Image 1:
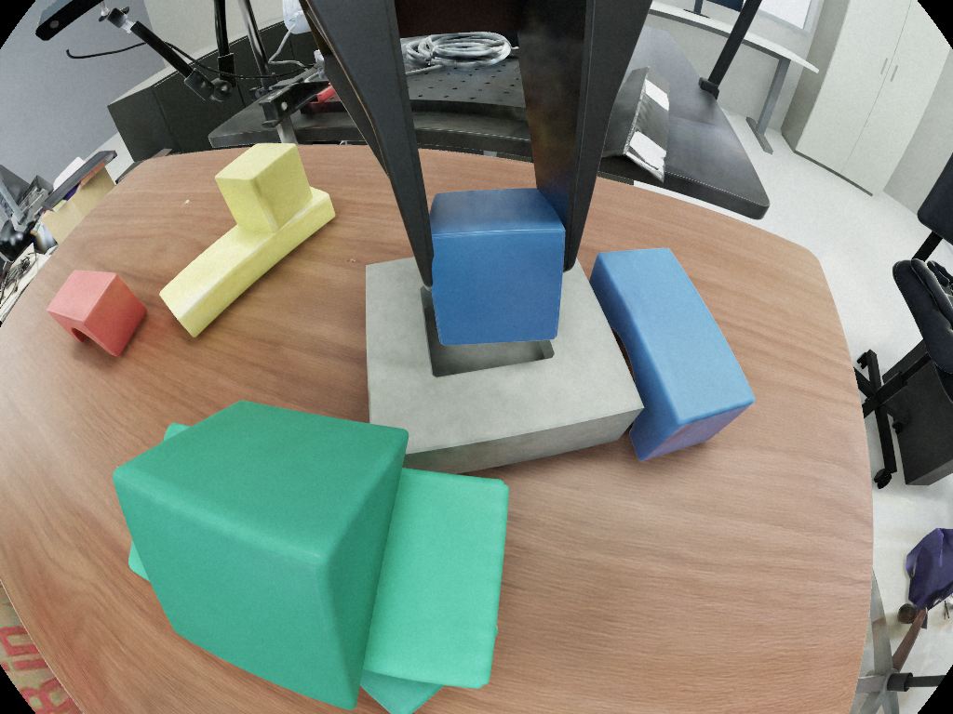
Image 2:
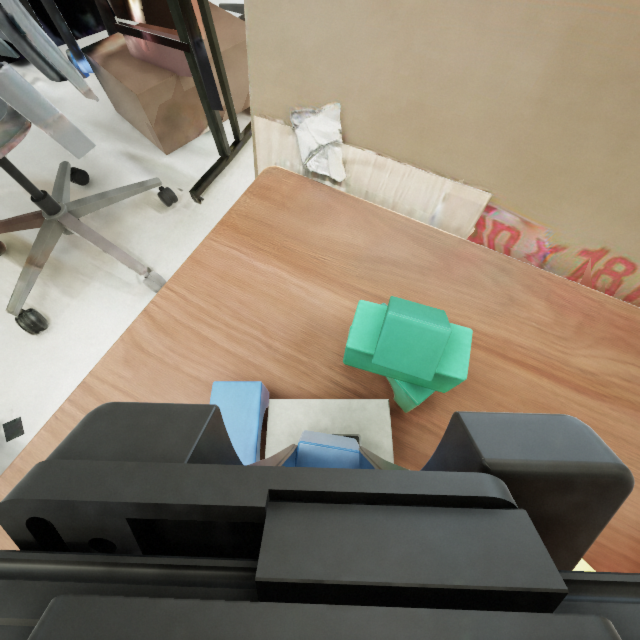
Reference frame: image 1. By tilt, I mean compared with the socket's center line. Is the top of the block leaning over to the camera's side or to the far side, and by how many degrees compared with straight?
To the far side, 15 degrees.
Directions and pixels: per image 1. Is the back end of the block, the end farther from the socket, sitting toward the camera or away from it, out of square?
Away from it
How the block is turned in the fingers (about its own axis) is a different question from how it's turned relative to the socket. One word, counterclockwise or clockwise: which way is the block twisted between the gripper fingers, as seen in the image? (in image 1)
clockwise
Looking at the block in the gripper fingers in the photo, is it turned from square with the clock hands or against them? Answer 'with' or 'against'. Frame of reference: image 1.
with
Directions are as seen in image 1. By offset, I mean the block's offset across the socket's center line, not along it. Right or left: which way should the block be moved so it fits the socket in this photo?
left
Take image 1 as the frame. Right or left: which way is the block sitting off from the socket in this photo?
right
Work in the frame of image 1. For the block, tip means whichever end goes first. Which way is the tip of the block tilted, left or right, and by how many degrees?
Right, 3 degrees
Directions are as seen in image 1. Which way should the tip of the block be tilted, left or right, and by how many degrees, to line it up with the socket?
Left, 3 degrees
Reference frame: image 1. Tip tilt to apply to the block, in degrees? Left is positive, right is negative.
+3°
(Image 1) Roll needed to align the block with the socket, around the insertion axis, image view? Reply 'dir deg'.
ccw 9
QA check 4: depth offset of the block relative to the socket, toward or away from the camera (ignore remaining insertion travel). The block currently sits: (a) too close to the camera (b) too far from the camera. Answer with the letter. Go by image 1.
a
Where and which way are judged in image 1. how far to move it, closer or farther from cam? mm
farther, 1 mm
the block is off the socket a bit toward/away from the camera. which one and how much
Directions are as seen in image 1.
toward, 1 mm
